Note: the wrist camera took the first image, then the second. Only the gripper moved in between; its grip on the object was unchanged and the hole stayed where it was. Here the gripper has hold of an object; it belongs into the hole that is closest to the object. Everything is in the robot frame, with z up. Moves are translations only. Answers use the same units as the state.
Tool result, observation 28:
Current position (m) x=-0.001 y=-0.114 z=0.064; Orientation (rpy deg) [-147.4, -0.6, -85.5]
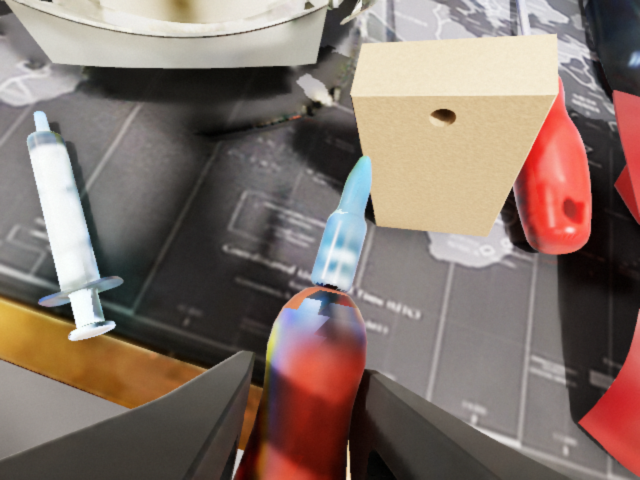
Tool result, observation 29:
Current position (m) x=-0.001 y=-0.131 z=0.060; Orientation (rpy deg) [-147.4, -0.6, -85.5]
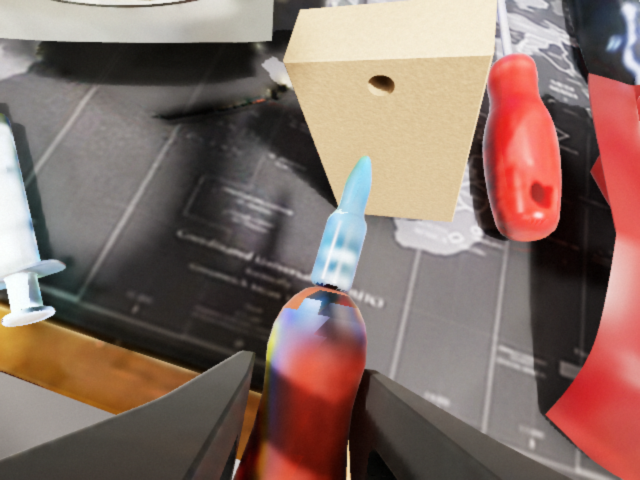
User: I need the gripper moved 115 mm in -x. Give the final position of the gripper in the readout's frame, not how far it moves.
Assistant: x=-0.116 y=-0.131 z=0.060
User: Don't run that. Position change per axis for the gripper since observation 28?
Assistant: x=0.000 y=-0.017 z=-0.004
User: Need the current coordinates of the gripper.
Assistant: x=-0.001 y=-0.131 z=0.060
